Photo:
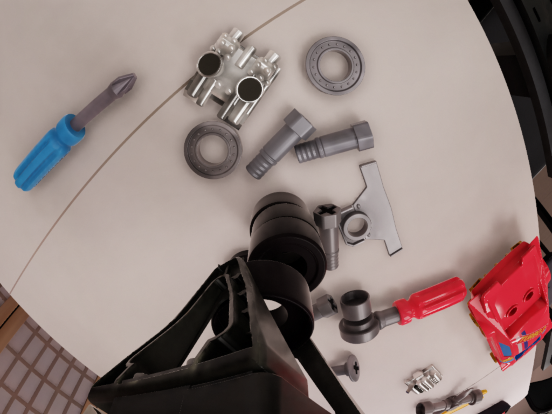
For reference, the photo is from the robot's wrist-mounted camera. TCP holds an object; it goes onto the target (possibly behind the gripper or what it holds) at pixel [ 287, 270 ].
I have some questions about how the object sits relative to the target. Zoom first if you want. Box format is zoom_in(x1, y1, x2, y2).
zoom_in(170, 160, 380, 370)
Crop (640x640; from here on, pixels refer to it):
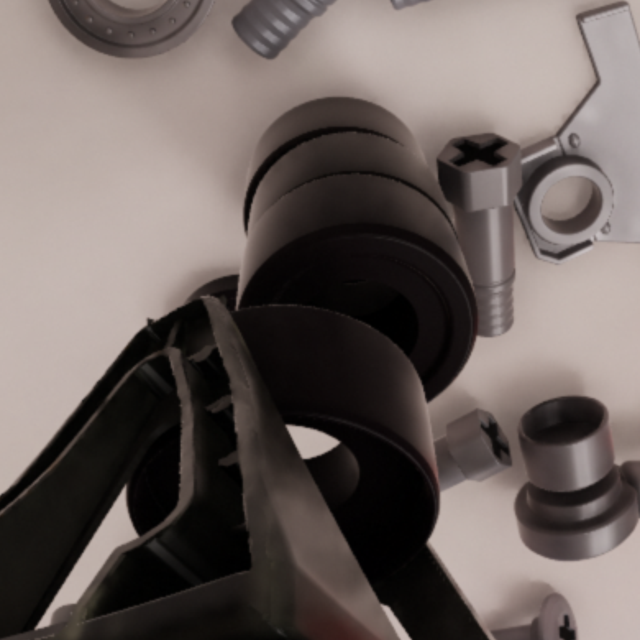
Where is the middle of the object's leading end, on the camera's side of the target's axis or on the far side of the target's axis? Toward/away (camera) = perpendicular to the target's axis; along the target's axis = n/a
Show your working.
Leading end at (285, 407), target at (358, 337)
Gap along the axis ≈ 20.3 mm
Pushed straight on, it lands at (286, 336)
Its miss has a component of 3.8 px towards the camera
Scale that way ≈ 4.52 px/mm
Offset = 3.8 / 4.52 = 0.8 mm
=> Camera's side
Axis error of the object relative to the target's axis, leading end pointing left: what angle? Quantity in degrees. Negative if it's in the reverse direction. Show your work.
Leading end at (285, 407)
10 mm back along its center line: (284, 452)
If it were straight, that would be at (284, 448)
The difference has a component of 1.0 px left
At about 6.58 px/mm, that's 1.0 / 6.58 = 0.2 mm
Its back end leans asin(0.2 / 10) = 1° that way, so its leading end points right
=> -1
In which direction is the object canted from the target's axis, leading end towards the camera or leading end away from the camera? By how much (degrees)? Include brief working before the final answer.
If it were straight, the object would be seen about 39° from end-on
It's seen about 44° from end-on
Its back end leans 44 - 39 = 5° away from the camera, so its leading end points towards the camera
=> Towards, 5°
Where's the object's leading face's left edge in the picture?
(149, 409)
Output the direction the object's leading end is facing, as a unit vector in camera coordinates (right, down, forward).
[-0.02, -0.45, 0.89]
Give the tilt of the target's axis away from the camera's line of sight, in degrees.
35°
